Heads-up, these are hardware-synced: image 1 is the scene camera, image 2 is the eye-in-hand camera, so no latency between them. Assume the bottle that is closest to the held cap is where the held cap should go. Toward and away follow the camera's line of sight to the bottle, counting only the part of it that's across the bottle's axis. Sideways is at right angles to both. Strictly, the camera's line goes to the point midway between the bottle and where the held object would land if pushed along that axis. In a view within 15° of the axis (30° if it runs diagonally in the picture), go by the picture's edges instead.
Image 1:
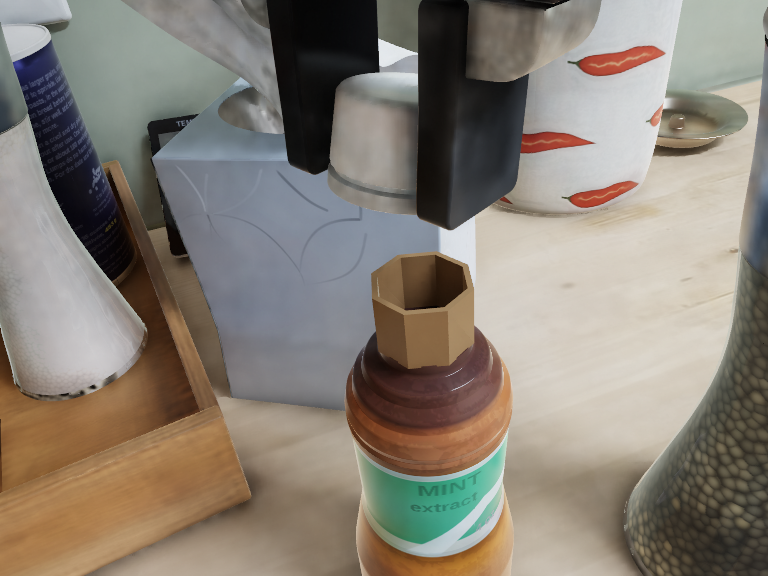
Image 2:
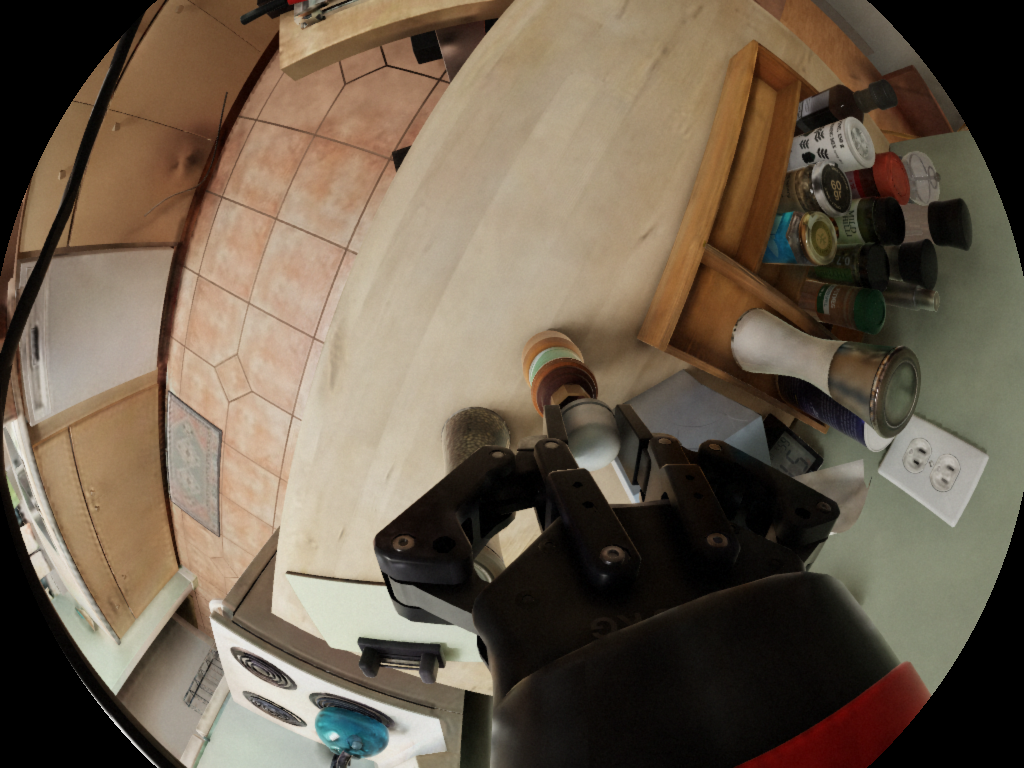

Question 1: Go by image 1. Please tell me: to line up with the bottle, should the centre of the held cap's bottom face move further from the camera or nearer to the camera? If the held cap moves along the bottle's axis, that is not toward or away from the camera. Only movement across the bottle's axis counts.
Further
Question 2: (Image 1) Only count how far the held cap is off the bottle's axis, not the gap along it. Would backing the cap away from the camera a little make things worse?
No
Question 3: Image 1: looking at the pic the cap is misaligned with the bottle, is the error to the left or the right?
to the left
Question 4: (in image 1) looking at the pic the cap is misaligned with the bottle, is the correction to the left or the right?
to the right
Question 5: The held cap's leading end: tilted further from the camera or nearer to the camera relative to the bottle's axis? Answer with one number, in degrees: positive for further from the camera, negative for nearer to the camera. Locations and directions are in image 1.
-7.8
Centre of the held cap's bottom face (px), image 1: (402, 185)
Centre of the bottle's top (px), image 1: (421, 281)
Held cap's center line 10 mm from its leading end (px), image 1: (407, 136)
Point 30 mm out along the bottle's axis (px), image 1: (413, 161)
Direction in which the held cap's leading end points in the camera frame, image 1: [-0.07, 0.87, 0.50]
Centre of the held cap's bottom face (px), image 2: (584, 424)
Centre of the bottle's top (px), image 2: (575, 412)
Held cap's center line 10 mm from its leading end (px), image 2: (588, 437)
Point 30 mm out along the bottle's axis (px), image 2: (586, 435)
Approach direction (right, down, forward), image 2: [-0.01, -0.28, 0.96]
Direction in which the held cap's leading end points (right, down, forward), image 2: [0.01, -0.47, 0.88]
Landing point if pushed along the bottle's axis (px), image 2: (574, 406)
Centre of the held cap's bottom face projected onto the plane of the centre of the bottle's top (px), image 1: (410, 290)
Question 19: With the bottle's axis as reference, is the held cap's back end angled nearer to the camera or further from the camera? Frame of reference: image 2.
Further
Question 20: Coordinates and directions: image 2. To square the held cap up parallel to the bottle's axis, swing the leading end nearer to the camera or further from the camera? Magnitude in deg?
9.7° further
